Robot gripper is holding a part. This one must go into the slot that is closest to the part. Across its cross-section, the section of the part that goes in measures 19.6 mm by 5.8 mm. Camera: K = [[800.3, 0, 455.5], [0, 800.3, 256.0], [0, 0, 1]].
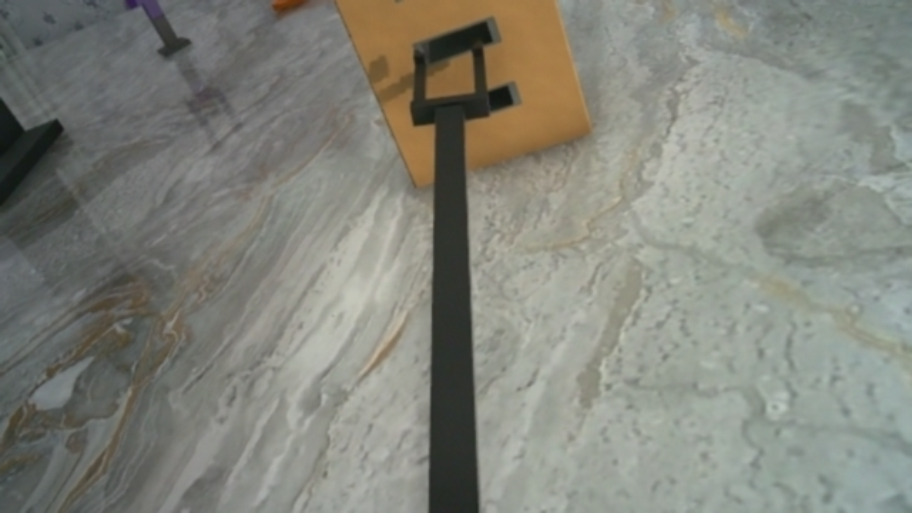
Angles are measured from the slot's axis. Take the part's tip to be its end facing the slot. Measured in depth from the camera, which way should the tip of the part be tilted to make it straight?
Away from the camera

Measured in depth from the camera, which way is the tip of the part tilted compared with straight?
Toward the camera

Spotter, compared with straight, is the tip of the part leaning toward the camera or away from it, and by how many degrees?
Toward the camera, 5°

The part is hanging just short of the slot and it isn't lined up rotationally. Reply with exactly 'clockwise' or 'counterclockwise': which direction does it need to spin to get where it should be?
counterclockwise

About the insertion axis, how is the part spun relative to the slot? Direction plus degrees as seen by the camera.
CW 12°

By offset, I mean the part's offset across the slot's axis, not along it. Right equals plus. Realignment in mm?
2.3 mm

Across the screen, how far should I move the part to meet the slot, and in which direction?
2.3 mm to the right
